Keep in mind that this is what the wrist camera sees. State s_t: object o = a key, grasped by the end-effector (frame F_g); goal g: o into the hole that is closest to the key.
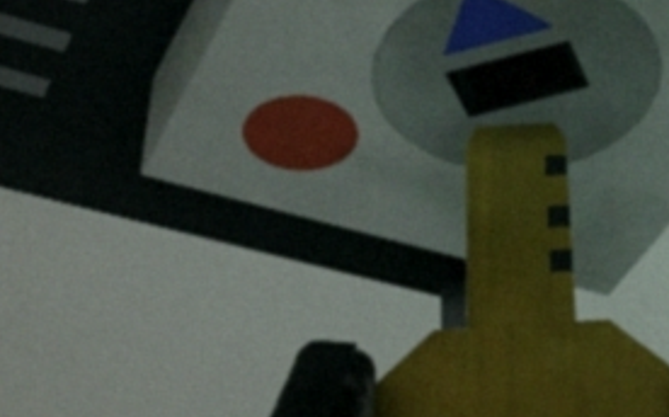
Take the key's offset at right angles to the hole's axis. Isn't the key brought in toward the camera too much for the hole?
Yes

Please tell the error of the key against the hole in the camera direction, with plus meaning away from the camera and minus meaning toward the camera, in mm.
-1 mm

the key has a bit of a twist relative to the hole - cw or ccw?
cw

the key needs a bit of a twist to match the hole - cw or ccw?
ccw

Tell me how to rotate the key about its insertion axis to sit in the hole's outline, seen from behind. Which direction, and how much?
Counterclockwise, 15 degrees

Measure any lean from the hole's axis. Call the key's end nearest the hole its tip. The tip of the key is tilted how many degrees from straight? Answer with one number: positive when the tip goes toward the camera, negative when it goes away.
+5°
